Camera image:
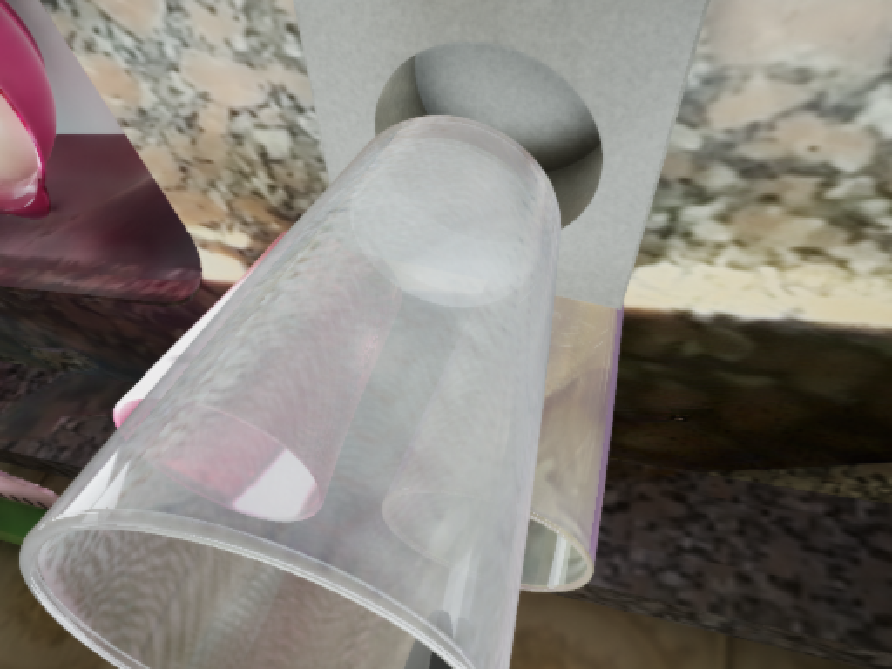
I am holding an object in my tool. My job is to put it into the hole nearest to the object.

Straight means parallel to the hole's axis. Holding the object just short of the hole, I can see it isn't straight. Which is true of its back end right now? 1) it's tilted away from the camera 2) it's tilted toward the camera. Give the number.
2
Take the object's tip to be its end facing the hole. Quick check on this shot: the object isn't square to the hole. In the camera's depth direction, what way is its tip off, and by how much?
Away from the camera, 10°
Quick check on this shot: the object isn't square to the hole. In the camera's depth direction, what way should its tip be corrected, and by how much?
Toward the camera, 10°
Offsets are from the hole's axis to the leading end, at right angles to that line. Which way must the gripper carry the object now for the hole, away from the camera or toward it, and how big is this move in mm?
Toward the camera, 6.8 mm.
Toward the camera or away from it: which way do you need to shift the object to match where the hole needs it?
Toward
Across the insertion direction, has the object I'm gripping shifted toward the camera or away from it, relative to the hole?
It has shifted away from the camera.
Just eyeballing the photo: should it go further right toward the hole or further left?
It should go further right.
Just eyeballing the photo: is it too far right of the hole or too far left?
It's too far left.
